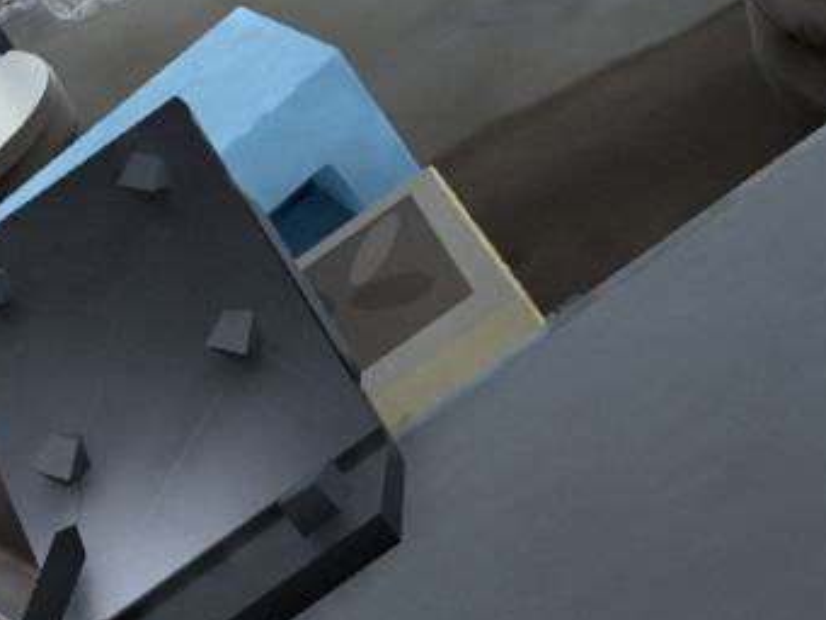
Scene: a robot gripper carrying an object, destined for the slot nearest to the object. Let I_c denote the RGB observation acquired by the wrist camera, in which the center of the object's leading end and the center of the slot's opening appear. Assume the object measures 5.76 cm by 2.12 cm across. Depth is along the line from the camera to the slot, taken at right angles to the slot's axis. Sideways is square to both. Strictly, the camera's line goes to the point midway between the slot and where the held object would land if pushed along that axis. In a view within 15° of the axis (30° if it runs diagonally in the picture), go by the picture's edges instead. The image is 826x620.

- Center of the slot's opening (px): (257, 286)
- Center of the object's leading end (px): (344, 276)
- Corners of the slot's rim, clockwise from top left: (118, 346), (329, 160), (383, 232), (185, 413)
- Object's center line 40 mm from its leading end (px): (393, 384)
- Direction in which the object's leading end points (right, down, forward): [-0.26, -0.40, 0.88]
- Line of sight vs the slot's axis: 31°
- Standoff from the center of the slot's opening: 18.9 mm
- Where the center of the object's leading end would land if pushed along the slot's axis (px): (308, 245)
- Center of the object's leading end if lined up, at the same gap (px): (290, 320)
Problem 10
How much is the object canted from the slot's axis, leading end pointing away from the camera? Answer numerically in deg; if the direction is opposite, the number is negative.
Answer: 4
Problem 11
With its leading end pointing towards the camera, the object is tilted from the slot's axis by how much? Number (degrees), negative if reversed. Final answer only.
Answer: -4
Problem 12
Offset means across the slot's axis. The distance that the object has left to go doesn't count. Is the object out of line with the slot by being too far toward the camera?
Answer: No
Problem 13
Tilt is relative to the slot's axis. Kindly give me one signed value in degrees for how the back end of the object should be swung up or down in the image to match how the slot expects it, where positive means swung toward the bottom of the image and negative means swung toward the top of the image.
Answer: -14°
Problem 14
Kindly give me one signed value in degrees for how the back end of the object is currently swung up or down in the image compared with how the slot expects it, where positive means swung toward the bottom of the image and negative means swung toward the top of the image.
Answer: +14°
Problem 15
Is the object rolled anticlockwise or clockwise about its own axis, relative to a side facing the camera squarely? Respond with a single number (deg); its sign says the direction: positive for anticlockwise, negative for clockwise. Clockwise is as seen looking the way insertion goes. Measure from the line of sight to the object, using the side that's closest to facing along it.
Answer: 13
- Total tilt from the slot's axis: 14°
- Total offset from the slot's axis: 14.4 mm
